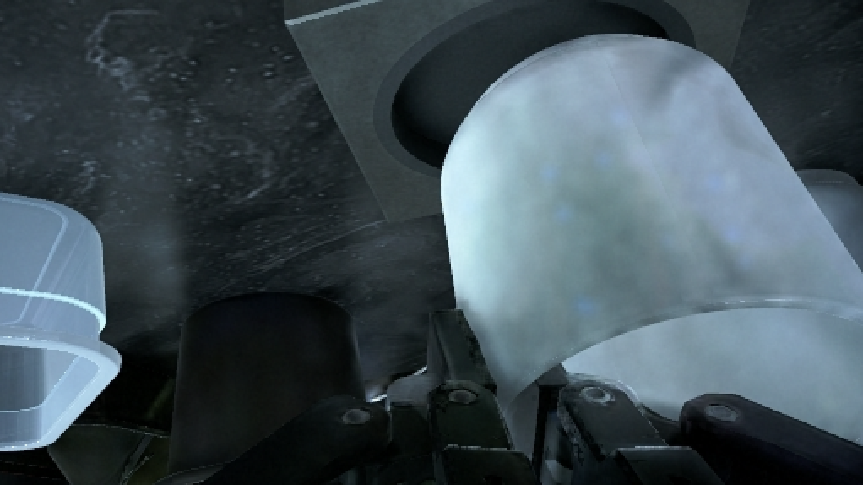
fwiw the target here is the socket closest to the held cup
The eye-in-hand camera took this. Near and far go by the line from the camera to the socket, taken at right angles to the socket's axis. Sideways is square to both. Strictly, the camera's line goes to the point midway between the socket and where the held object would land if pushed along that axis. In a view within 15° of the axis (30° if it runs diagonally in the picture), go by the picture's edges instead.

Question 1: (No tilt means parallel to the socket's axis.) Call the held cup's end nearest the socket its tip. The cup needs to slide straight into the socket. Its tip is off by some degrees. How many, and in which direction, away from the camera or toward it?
19.0 degrees, away from the camera.
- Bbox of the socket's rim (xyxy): [390, 0, 675, 175]
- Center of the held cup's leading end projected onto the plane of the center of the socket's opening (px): (568, 96)
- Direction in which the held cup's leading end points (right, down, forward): [-0.01, -0.76, 0.66]

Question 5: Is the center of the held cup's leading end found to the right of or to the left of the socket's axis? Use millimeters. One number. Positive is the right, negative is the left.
+10.7

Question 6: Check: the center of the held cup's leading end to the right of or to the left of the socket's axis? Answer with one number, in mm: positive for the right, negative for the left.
+10.7
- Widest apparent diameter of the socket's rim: 292 px
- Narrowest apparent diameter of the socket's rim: 161 px
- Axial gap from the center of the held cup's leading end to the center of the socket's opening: 16.0 mm
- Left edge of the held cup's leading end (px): (458, 181)

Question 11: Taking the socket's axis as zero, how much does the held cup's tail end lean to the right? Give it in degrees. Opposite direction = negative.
+4.1

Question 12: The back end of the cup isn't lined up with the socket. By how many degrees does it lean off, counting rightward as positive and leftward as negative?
+4.1°
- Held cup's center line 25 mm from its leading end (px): (601, 207)
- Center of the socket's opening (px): (528, 102)
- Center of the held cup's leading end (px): (578, 145)
